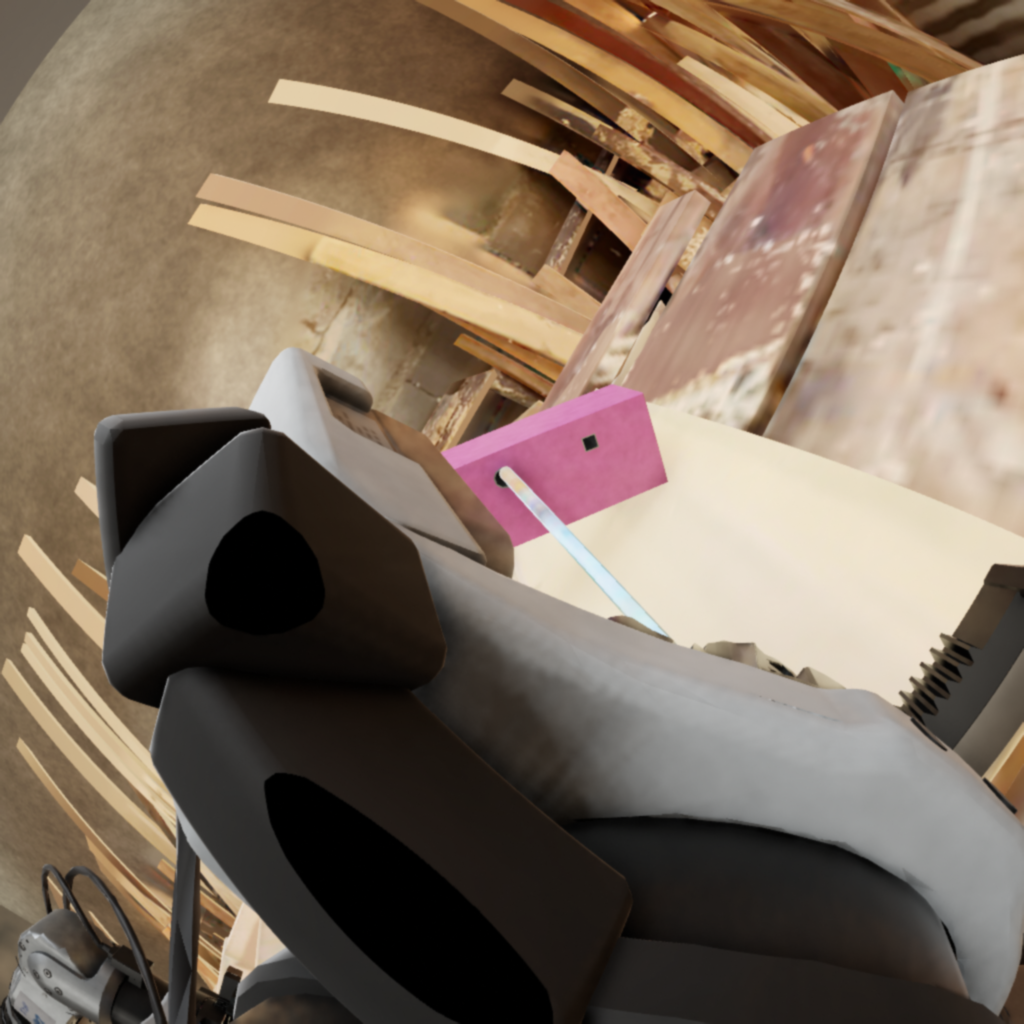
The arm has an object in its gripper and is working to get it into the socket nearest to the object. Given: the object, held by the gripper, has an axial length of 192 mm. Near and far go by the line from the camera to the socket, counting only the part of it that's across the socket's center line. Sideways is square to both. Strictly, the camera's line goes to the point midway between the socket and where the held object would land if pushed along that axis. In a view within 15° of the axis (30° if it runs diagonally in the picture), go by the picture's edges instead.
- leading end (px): (504, 471)
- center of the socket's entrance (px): (504, 477)

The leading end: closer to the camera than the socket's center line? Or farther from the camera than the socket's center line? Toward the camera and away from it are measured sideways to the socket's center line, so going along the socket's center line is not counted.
closer

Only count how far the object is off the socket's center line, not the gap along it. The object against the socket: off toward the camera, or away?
toward the camera
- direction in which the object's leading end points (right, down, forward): [-0.34, -0.42, 0.84]

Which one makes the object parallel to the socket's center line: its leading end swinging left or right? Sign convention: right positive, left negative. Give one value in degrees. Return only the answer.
6
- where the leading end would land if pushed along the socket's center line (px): (503, 470)
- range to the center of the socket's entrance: 25.5 cm

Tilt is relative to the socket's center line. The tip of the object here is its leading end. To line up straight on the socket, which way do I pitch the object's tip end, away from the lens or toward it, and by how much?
Away from the lens, 11°

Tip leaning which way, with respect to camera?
Toward the camera.
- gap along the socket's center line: 1 mm
